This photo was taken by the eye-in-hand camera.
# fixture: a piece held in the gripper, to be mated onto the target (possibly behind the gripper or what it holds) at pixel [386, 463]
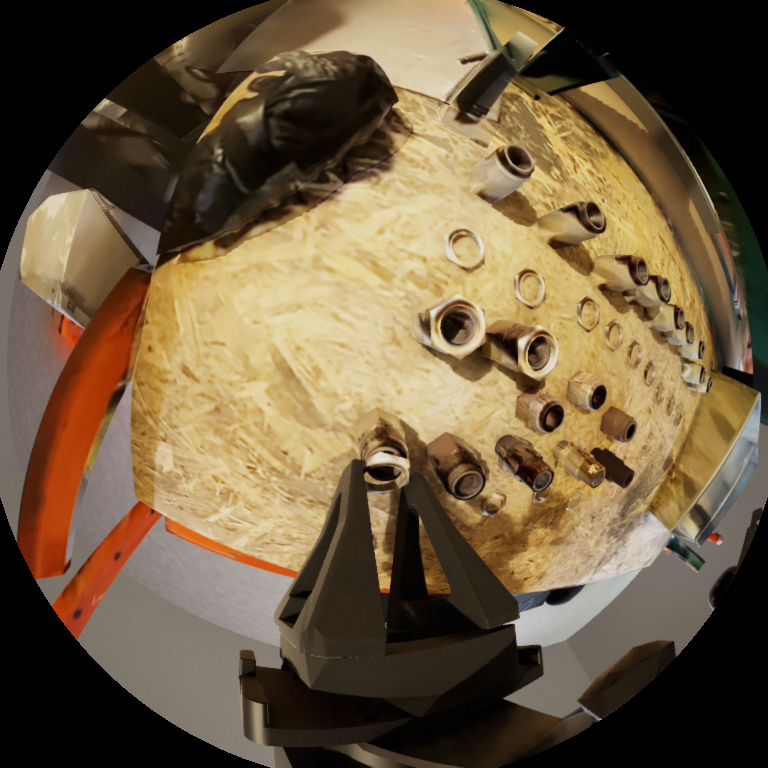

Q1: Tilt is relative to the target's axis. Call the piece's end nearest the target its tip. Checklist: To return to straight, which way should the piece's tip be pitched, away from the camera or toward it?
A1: The tip should be pitched 19° away from the camera.
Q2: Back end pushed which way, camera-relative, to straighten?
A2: Toward the camera.
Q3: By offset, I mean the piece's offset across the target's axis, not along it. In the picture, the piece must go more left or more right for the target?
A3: More right
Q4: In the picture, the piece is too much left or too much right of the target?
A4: Too much left
